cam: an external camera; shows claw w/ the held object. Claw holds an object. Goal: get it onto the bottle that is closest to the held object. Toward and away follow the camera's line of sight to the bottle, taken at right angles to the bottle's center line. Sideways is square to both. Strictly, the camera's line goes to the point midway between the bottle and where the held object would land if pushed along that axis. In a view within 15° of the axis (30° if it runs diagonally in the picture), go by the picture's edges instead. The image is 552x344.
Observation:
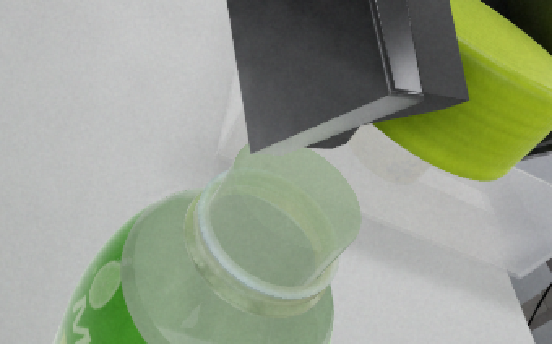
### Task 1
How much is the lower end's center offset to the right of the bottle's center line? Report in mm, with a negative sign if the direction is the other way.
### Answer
5.5
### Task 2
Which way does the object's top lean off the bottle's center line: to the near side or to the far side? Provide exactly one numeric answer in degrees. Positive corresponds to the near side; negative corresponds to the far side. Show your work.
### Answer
Lower end at (416, 99)
10 mm back along its center line: (464, 40)
If it were straight, that would be at (464, 40)
The difference has a component of 0.4 px to the far side
At about 1.92 px/mm, that's 0.4 / 1.92 = 0.2 mm
Its top leans asin(0.2 / 10) = 1° that way, so its lower end points to the near side
=> -1
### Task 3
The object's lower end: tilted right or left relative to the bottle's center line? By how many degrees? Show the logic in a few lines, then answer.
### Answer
Lower end at (416, 99)
10 mm back along its center line: (464, 40)
If it were straight, that would be at (464, 40)
The difference has a component of 0.1 px left
At about 7.96 px/mm, that's 0.1 / 7.96 = 0.0 mm
Its top leans asin(0.0 / 10) = 0° that way
=> 0°
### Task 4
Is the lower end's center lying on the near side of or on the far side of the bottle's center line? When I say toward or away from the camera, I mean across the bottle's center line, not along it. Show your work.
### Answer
Lower end at (416, 99), bottle at (300, 189)
Gap along the axis ≈ 26.7 mm
Pushed straight on, it lands at (321, 213)
Its miss has a component of 5.4 px to the near side
Scale that way ≈ 3.52 px/mm
Offset = 5.4 / 3.52 = 1.5 mm
=> near side
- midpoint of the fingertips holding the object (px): (466, 134)
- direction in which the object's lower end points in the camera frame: [-0.44, 0.69, 0.58]
